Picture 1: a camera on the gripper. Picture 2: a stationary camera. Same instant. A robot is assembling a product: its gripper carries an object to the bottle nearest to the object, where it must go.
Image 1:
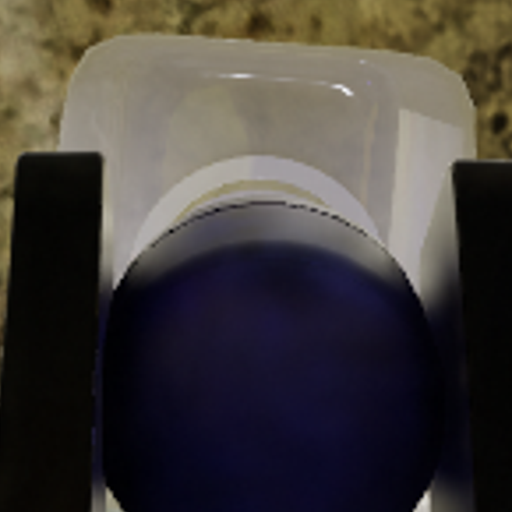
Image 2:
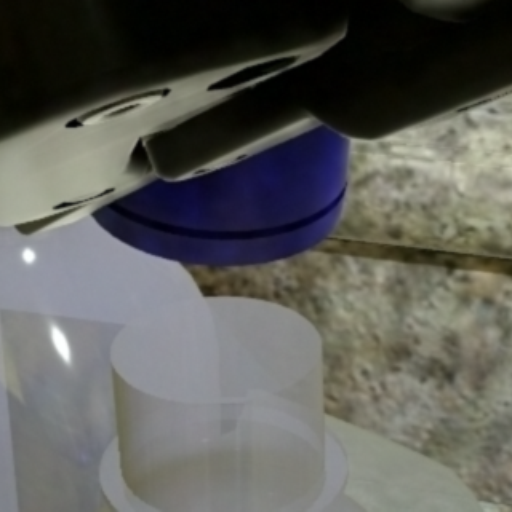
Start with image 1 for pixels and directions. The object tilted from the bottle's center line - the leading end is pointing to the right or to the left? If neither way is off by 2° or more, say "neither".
neither
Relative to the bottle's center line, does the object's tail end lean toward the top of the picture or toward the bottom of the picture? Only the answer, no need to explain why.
Down
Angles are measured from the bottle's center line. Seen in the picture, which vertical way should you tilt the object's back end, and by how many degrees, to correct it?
Up, 9°
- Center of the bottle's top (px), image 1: [258, 310]
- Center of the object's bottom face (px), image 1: [263, 352]
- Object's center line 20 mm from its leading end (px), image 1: [269, 439]
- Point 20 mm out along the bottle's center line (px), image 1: [260, 348]
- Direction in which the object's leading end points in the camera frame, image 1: [0.00, -0.17, 0.99]
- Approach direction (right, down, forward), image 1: [0.01, -0.02, 1.00]
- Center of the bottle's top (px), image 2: [215, 346]
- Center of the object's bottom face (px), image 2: [213, 194]
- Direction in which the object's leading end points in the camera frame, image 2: [-0.06, 0.86, 0.50]
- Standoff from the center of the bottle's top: 20.6 mm
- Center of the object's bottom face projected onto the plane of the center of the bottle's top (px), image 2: [219, 346]
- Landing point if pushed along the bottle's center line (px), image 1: [261, 313]
